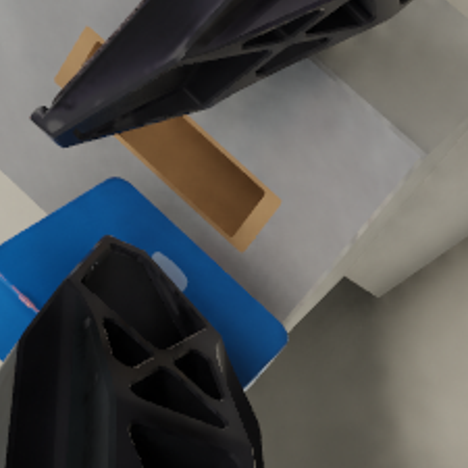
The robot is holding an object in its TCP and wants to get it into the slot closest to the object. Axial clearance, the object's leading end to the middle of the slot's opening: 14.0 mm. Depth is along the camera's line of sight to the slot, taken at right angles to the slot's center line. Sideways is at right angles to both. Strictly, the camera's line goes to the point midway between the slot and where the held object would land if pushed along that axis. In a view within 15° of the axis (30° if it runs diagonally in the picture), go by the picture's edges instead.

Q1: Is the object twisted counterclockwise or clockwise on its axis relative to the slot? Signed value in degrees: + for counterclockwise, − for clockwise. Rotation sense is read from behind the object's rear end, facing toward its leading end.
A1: 0
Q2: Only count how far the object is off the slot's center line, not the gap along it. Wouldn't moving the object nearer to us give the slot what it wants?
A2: No
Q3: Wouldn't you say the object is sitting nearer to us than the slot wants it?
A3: Yes
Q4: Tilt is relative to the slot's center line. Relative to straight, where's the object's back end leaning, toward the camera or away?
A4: It's leaning toward the camera.
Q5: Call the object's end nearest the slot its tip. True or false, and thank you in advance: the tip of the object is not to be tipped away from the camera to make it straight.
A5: True
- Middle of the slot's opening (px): (164, 138)
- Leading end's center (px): (188, 274)
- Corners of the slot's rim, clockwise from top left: (97, 39), (266, 192), (231, 238), (67, 88)
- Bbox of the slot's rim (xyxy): [67, 39, 266, 238]
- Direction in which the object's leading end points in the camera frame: [0.42, -0.24, 0.87]
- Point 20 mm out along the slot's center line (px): (86, 189)
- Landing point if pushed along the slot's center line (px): (237, 233)
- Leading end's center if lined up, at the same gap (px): (110, 173)
